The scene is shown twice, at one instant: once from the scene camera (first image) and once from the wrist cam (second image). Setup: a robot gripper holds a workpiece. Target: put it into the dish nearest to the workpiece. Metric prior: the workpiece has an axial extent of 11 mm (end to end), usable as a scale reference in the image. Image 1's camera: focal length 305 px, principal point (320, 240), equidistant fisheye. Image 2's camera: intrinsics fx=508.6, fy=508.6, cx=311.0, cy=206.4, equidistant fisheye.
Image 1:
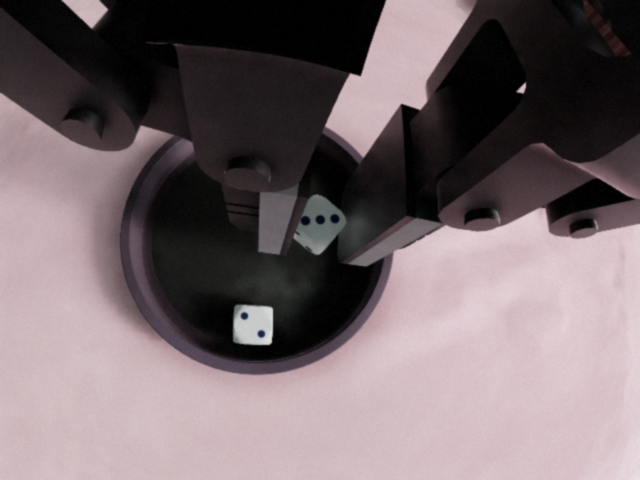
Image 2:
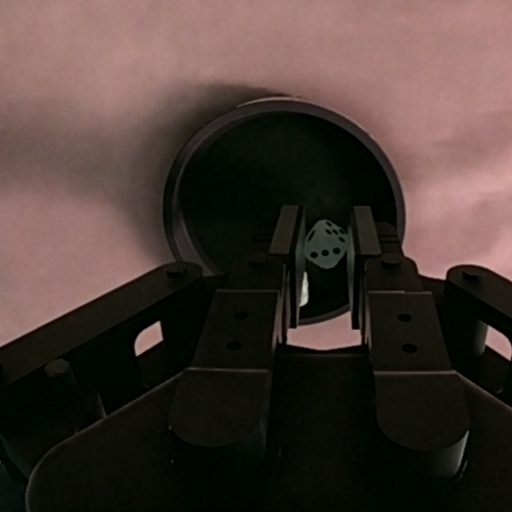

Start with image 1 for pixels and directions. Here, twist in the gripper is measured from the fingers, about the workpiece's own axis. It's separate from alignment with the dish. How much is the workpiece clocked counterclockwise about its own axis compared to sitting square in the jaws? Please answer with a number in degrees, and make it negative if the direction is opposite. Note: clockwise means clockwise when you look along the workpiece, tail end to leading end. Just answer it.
-33
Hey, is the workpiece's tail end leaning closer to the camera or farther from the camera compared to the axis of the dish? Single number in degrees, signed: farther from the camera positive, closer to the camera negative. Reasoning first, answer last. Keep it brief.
If it were straight, the workpiece would be seen about 20° from end-on
It's seen about 16° from end-on
Its tail end leans 20 - 16 = 4° closer to the camera, so its leading end points farther from the camera
Answer: -4
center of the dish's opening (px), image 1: (257, 223)
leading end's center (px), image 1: (312, 229)
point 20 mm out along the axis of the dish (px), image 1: (258, 195)
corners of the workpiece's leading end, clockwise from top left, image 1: (310, 202), (340, 228), (315, 257), (284, 231)
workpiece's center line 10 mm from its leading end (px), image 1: (319, 220)
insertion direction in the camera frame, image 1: [-0.20, 0.26, 0.94]
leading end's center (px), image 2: (326, 235)
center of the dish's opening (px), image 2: (281, 224)
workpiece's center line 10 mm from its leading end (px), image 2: (325, 251)
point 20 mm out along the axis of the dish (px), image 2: (274, 250)
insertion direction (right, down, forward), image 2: [0.05, -0.37, 0.93]
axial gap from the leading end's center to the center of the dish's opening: 6.0 mm
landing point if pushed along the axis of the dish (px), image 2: (326, 228)
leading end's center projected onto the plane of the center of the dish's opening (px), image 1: (309, 235)
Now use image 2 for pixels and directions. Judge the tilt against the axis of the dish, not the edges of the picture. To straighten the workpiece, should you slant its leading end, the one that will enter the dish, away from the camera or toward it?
away
